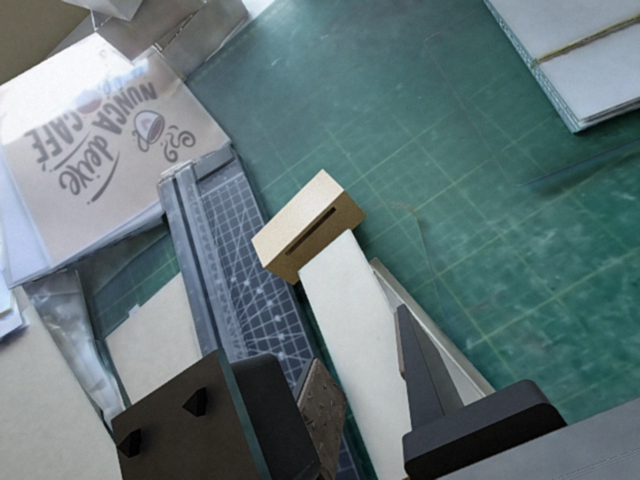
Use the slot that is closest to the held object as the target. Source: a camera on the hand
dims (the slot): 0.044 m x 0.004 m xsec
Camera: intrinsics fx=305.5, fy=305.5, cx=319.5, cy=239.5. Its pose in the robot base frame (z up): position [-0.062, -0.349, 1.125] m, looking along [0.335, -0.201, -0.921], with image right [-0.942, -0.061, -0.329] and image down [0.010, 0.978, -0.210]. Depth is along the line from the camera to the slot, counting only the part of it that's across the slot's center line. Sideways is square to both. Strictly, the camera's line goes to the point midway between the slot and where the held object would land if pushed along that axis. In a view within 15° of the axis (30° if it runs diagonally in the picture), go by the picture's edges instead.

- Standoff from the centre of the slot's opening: 24 mm
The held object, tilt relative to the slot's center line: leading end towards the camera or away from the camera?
Towards
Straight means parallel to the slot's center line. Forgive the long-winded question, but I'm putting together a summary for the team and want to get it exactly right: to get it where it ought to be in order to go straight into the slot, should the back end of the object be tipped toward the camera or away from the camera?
Toward
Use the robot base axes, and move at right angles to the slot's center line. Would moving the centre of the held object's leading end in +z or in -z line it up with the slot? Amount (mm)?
-z, 3 mm
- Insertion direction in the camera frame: [-0.40, -0.56, 0.72]
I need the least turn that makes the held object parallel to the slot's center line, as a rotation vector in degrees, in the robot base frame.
[11, 4, 10]
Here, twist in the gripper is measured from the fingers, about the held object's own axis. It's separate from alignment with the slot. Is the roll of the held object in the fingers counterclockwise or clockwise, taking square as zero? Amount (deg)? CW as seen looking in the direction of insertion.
Counterclockwise, 11°
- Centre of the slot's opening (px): x=310, y=231
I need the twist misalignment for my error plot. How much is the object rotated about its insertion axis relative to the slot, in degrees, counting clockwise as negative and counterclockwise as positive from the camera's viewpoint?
12°
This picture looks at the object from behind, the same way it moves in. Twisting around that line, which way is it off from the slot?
Counterclockwise.
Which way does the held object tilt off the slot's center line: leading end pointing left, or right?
Right
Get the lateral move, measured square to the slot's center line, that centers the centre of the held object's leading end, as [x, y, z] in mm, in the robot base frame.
[-0.9, 1.0, -3.1]
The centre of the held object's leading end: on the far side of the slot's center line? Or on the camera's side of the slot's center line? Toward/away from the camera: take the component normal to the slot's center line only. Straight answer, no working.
Camera's side
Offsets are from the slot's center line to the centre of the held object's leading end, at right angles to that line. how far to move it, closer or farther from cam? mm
farther, 3 mm
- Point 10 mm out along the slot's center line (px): x=316, y=240
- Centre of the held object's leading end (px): x=322, y=250
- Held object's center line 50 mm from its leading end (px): x=358, y=329
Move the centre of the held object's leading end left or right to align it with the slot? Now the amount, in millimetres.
Right, 1 mm
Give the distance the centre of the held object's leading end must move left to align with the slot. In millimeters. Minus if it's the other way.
-1
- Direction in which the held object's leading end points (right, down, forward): [-0.35, -0.75, 0.56]
